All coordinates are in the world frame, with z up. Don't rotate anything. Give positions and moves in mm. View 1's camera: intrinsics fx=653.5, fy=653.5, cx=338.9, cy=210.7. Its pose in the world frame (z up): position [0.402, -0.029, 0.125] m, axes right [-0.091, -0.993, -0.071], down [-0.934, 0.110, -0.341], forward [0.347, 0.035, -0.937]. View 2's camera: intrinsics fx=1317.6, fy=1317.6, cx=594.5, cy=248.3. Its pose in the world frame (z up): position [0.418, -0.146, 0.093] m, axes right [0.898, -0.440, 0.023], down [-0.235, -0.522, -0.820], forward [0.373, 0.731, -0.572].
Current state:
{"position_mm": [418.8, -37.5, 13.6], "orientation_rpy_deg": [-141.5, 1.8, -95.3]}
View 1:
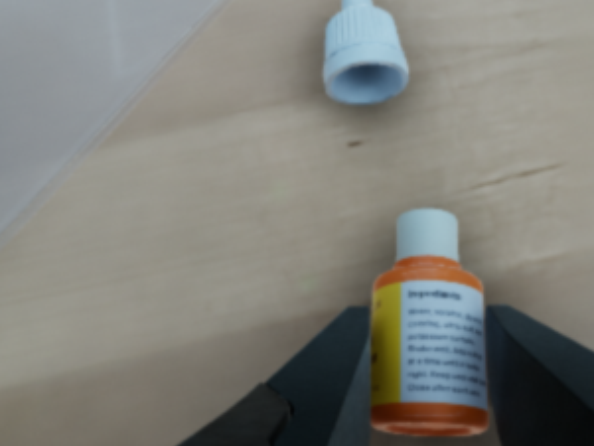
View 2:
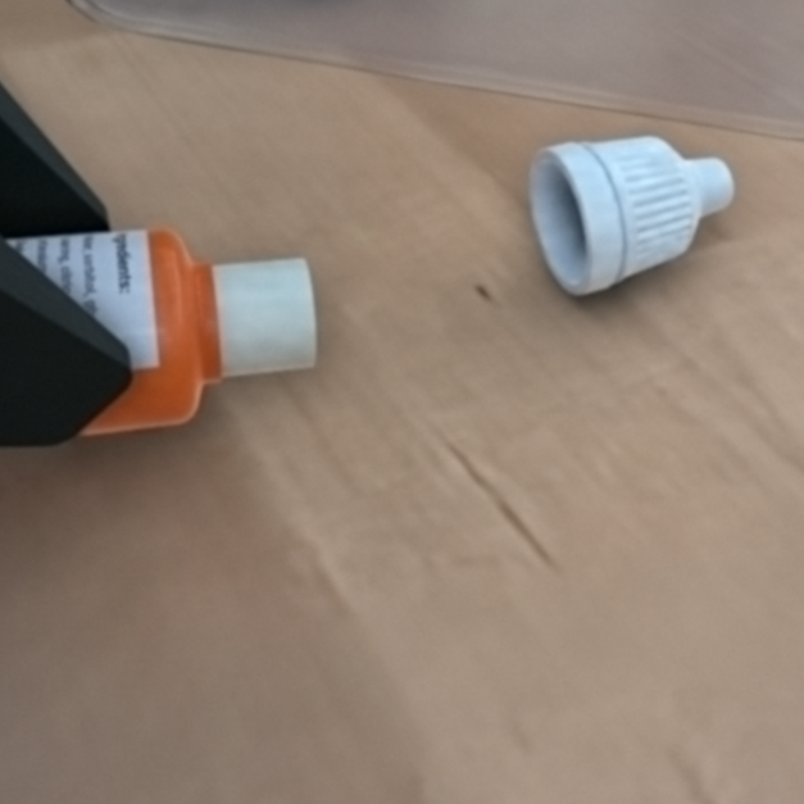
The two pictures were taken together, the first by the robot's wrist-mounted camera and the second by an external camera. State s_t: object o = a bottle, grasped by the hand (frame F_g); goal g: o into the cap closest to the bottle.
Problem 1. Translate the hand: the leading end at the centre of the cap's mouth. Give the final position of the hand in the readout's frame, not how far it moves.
[449.9, -29.8, 11.2]
